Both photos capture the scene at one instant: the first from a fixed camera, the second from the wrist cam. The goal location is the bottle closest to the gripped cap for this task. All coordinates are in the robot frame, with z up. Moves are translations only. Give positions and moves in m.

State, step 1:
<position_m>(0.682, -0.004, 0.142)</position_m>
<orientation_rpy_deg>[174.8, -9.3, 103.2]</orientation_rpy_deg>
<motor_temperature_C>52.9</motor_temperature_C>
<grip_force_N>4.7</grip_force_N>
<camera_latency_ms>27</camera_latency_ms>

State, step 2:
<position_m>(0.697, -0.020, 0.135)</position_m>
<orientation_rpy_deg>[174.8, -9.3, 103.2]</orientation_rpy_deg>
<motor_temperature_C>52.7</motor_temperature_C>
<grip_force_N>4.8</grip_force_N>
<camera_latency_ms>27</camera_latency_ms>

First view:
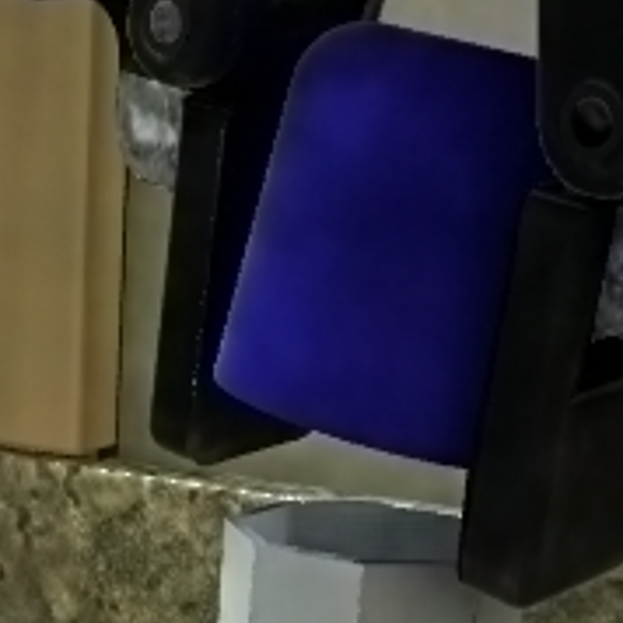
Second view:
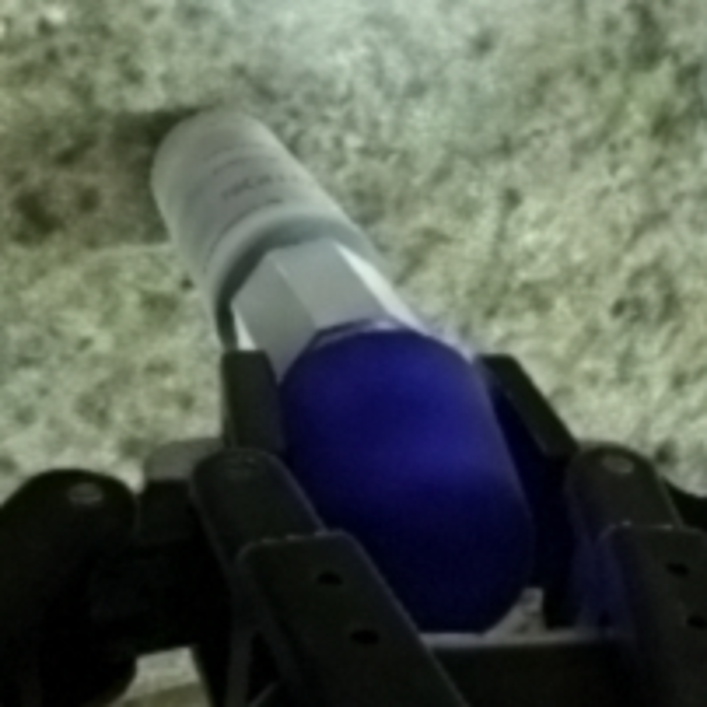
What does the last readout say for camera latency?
27 ms

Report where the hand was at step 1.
(0.682, -0.004, 0.142)
